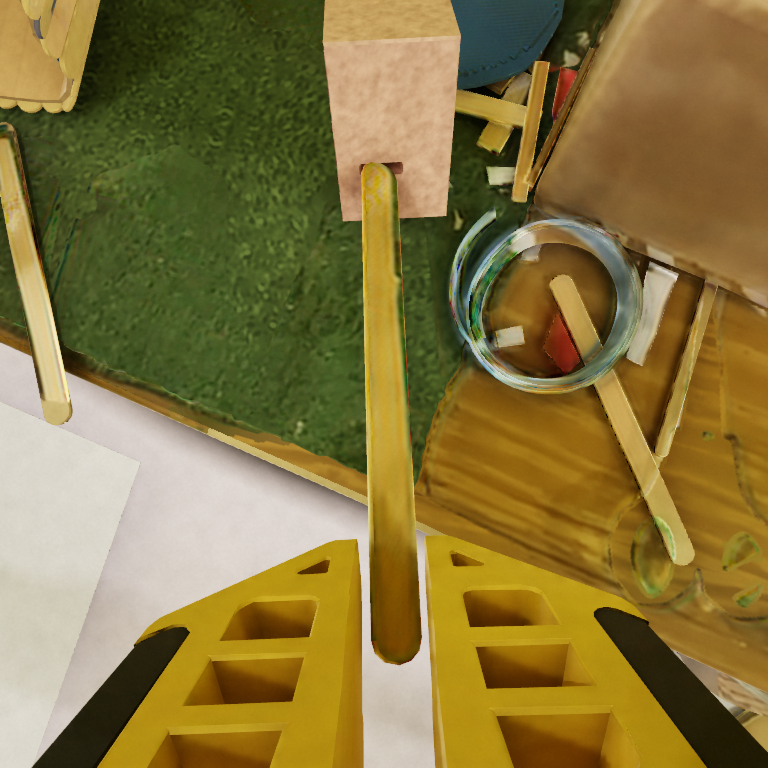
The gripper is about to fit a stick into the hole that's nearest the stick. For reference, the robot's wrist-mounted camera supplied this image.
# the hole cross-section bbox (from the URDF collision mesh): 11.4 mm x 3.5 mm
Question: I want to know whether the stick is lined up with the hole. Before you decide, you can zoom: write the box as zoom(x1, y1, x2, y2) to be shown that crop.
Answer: zoom(260, 130, 430, 300)
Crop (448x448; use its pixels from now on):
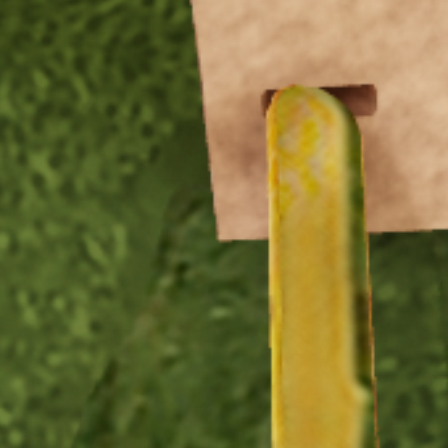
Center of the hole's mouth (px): (319, 103)
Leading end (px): (313, 91)
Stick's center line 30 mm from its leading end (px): (323, 349)
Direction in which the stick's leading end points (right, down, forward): [-0.03, -0.93, 0.38]
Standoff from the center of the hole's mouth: 0.3 mm
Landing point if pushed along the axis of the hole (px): (313, 89)
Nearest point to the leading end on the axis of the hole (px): (319, 105)
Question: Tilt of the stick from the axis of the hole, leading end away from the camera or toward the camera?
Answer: Toward
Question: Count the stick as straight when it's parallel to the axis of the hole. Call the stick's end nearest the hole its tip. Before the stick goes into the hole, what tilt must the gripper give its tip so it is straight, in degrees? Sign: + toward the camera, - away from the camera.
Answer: -13°
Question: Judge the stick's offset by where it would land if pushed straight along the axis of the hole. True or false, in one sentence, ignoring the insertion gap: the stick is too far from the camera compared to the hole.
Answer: False, it is not too far from the camera.
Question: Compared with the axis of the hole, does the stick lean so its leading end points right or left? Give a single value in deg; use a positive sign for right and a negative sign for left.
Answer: 1
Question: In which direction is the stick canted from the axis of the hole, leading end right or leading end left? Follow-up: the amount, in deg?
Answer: Right, 1°
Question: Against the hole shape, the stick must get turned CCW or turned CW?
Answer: CCW
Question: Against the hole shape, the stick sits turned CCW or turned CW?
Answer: CW
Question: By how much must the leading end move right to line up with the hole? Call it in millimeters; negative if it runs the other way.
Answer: 0.5
